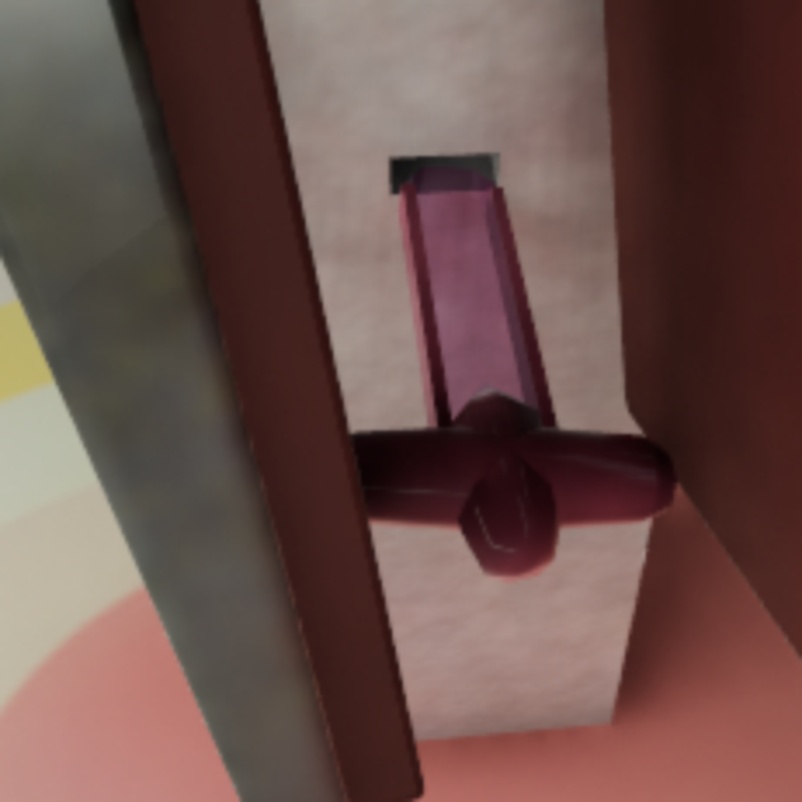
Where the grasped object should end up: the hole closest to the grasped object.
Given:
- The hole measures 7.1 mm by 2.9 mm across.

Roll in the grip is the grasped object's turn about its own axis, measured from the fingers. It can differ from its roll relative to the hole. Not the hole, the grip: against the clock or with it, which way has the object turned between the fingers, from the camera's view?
with

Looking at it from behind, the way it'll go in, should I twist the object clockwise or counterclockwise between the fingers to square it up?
counterclockwise

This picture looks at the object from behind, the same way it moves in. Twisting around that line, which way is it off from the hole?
Clockwise.

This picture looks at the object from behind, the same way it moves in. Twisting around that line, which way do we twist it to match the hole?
Counterclockwise.
